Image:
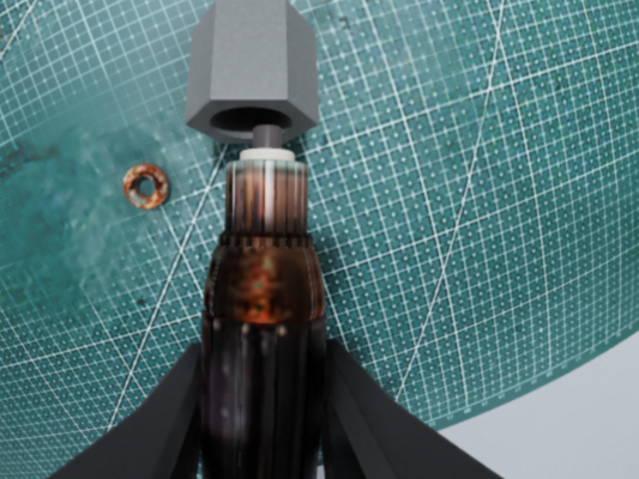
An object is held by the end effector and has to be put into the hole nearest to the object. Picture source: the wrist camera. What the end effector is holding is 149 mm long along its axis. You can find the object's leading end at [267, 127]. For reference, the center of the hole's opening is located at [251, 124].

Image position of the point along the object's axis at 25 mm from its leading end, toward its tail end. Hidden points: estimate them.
[266, 233]
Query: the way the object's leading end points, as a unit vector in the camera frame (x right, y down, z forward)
[0.02, -1.00, 0.03]
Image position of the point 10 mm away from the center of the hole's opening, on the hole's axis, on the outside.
[250, 162]
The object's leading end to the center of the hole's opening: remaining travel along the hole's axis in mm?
2.5 mm
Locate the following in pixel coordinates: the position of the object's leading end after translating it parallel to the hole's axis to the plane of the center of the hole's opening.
[267, 117]
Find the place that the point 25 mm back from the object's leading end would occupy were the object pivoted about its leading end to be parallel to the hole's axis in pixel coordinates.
[266, 232]
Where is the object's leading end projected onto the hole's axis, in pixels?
[251, 133]
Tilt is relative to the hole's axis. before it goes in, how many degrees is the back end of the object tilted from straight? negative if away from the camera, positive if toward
-9°
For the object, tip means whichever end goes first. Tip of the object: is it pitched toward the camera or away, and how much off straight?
Toward, 9°
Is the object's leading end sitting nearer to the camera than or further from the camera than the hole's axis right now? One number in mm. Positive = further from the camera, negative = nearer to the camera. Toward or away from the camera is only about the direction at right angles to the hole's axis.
-4.4
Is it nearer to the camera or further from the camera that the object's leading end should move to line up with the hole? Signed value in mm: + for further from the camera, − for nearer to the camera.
4.4
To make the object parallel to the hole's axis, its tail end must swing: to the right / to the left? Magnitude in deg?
0 deg
